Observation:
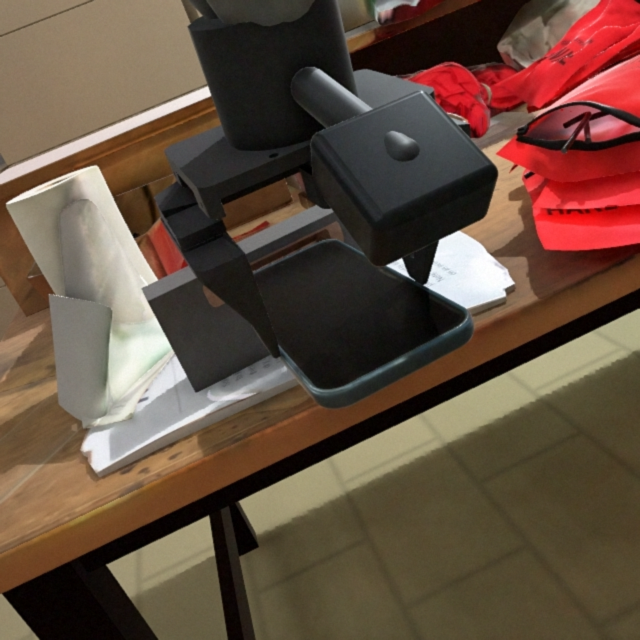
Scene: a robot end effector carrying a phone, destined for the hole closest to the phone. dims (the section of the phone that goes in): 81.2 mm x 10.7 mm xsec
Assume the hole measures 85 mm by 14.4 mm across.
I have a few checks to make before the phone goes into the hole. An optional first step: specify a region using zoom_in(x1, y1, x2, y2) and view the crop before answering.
zoom_in(180, 190, 470, 480)
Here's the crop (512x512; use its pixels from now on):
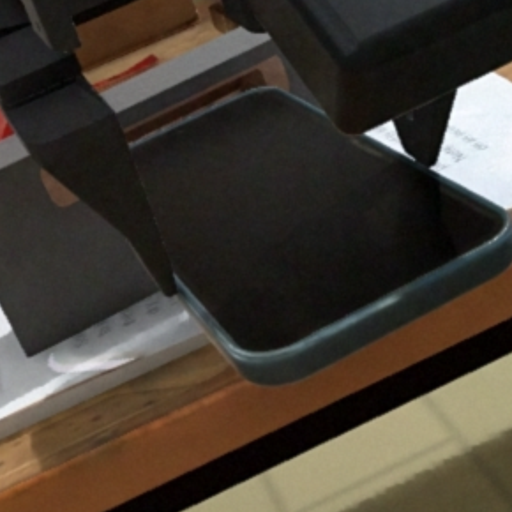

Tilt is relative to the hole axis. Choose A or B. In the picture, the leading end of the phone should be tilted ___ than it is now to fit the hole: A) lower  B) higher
A
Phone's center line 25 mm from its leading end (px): (199, 152)
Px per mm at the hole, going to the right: 2.5
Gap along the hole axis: 8.6 mm
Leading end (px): (176, 135)
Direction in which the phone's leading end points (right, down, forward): [-0.37, -0.32, 0.87]
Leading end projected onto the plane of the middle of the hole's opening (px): (169, 130)

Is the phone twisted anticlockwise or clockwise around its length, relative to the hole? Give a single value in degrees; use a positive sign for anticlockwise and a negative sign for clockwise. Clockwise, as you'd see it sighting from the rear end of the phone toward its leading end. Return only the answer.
-1

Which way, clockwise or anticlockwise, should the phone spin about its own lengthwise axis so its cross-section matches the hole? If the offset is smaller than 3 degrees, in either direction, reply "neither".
neither
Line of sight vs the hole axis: 21 degrees
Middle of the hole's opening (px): (169, 131)
